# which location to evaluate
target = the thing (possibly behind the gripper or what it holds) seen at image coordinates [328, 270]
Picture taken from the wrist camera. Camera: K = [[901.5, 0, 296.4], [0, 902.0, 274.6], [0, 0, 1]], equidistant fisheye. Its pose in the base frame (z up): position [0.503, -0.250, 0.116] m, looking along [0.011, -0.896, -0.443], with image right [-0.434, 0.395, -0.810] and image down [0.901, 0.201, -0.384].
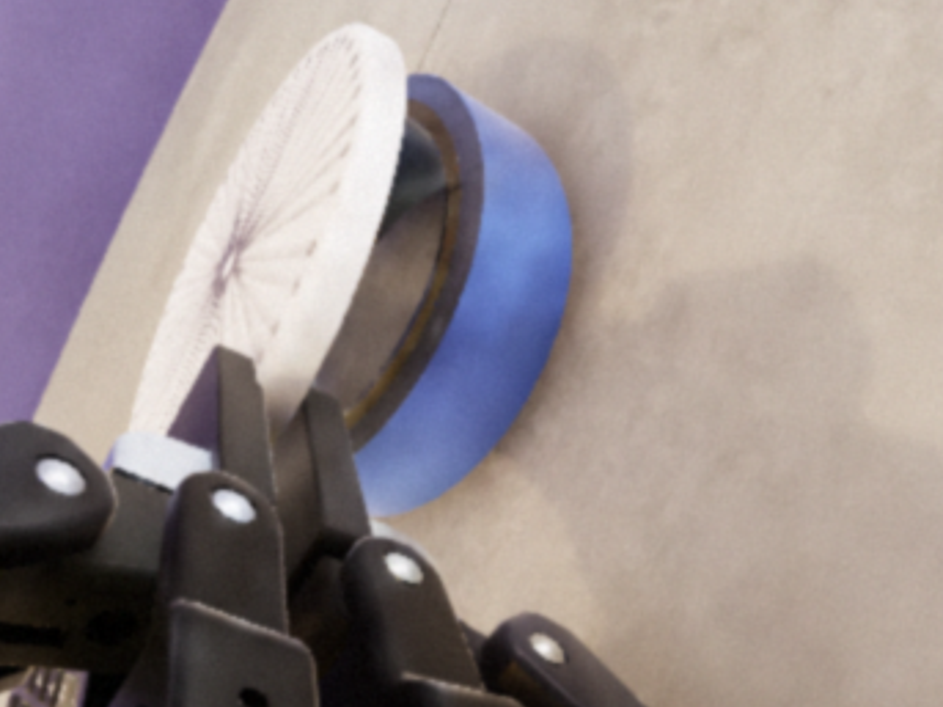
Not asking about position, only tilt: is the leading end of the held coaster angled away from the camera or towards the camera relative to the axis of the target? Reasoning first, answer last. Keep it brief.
If it were straight, the held coaster would be seen about 65° from end-on
It's seen about 76° from end-on
Its back end leans 76 - 65 = 11° away from the camera, so its leading end points towards the camera
Answer: Towards
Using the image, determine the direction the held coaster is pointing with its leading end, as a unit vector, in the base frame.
[-0.02, 0.18, -0.98]
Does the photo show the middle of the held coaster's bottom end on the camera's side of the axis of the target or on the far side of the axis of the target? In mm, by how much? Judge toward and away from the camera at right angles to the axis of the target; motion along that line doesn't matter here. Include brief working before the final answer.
Leading end at (264, 282), target at (328, 270)
Gap along the axis ≈ 18.6 mm
Pushed straight on, it lands at (340, 317)
Its miss has a component of 31.7 px towards the camera
Scale that way ≈ 2.33 px/mm
Offset = 31.7 / 2.33 = 13.6 mm
Answer: Camera's side, 13.6 mm
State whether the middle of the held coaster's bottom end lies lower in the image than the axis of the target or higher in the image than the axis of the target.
Lower
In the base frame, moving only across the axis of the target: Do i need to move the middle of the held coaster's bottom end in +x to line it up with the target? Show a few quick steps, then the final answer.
Move down in the image ≈ -7.7 mm, along [1.00, 0.01, 0.00]
Move away from the camera ≈ 13.6 mm, along [0.01, -1.00, 0.00]
x: -7.7 × 1.0 + 13.6 × 0.01 = -7.6 mm
Answer: No
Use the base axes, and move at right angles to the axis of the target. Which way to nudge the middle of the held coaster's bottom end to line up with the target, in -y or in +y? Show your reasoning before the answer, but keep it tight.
Move down in the image ≈ -7.7 mm, along [1.00, 0.01, 0.00]
Move away from the camera ≈ 13.6 mm, along [0.01, -1.00, 0.00]
y: -7.7 × 0.01 + 13.6 × -1.0 = -13.7 mm
Answer: -y
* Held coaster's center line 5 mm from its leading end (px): (241, 271)
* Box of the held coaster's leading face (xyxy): [154, 39, 412, 543]
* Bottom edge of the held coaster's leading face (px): (157, 520)
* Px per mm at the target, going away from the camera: 2.2
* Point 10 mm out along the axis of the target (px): (290, 251)
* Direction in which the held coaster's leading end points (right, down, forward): [0.88, 0.40, 0.28]
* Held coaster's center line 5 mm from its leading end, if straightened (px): (242, 272)
